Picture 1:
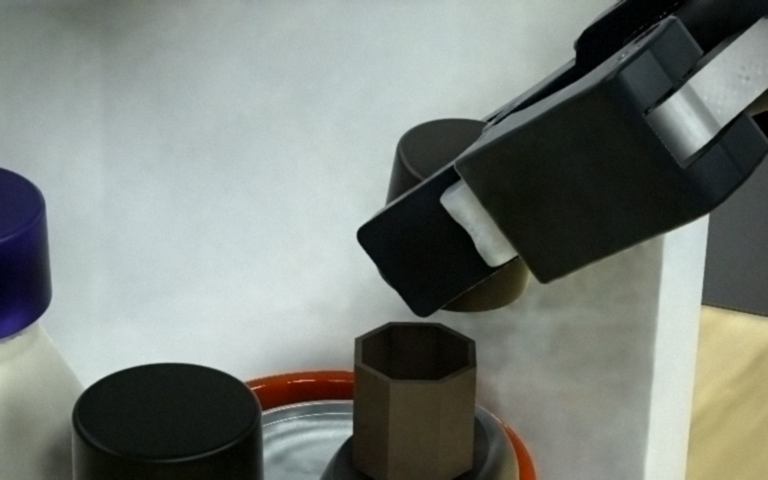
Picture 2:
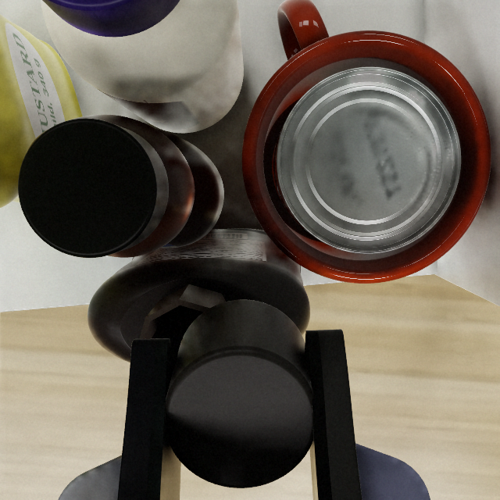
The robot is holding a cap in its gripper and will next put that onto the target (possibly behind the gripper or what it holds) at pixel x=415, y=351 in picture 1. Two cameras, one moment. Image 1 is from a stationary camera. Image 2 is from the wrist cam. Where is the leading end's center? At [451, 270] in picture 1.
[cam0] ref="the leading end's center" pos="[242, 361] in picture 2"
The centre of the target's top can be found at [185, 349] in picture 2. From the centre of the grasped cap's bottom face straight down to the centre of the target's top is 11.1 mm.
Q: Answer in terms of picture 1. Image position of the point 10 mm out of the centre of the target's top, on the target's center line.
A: [416, 306]
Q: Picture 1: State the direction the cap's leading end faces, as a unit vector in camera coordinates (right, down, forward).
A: [-0.13, 0.84, 0.52]
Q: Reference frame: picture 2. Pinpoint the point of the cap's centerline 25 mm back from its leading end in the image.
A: [240, 415]
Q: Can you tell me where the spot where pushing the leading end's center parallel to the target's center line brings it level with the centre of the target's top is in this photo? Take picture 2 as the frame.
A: [243, 348]
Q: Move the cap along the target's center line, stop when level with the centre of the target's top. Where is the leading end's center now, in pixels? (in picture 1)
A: [449, 319]
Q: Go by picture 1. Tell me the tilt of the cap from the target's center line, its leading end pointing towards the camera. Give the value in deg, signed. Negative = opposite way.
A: -4
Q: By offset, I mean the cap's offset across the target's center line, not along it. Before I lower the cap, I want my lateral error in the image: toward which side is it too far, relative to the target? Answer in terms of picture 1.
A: The right.
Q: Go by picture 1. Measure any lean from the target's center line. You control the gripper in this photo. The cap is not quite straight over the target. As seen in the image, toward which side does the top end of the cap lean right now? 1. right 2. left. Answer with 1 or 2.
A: 1
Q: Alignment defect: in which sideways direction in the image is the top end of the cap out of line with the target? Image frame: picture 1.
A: Right
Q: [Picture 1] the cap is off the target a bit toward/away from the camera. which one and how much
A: away, 13 mm
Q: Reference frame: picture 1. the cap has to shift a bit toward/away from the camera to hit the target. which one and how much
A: toward, 13 mm
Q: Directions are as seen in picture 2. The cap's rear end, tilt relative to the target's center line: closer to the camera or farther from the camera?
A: farther
